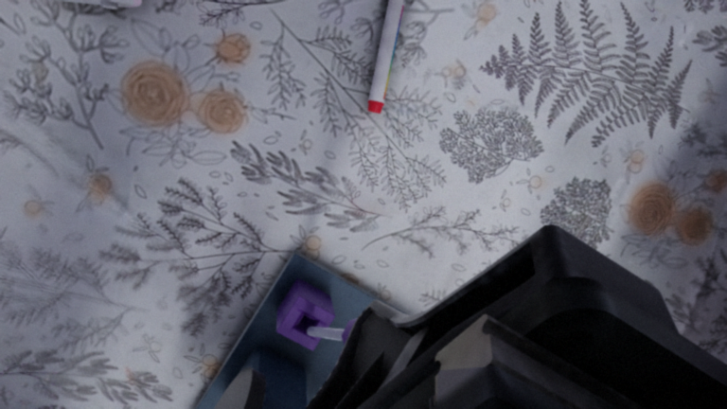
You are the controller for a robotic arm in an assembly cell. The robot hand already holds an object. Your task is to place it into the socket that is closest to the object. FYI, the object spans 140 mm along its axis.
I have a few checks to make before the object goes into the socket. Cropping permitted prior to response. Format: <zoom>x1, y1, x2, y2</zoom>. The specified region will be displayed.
<zoom>270, 300, 370, 400</zoom>
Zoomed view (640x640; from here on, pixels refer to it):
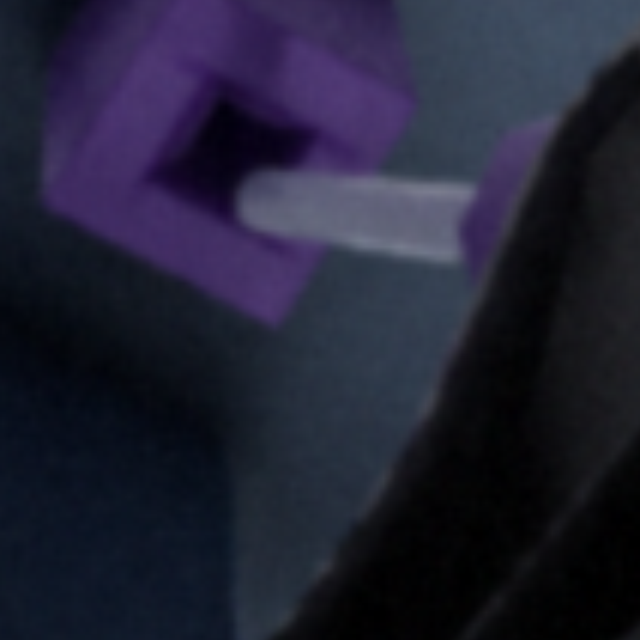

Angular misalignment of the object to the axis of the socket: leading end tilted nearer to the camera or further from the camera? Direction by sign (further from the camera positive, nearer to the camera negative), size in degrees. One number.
21

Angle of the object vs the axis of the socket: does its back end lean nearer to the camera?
Yes

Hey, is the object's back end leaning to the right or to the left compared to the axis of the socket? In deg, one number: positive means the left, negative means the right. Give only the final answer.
-14

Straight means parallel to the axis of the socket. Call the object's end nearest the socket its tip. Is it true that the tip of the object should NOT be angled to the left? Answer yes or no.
yes

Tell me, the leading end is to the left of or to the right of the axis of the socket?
Right

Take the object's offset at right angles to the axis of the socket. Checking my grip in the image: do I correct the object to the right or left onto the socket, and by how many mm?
Left, 2.0 mm
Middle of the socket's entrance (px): [231, 153]
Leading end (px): [258, 199]
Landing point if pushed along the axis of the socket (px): [252, 144]
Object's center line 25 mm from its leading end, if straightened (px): [273, 327]
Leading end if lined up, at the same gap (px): [237, 209]
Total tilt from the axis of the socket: 25°
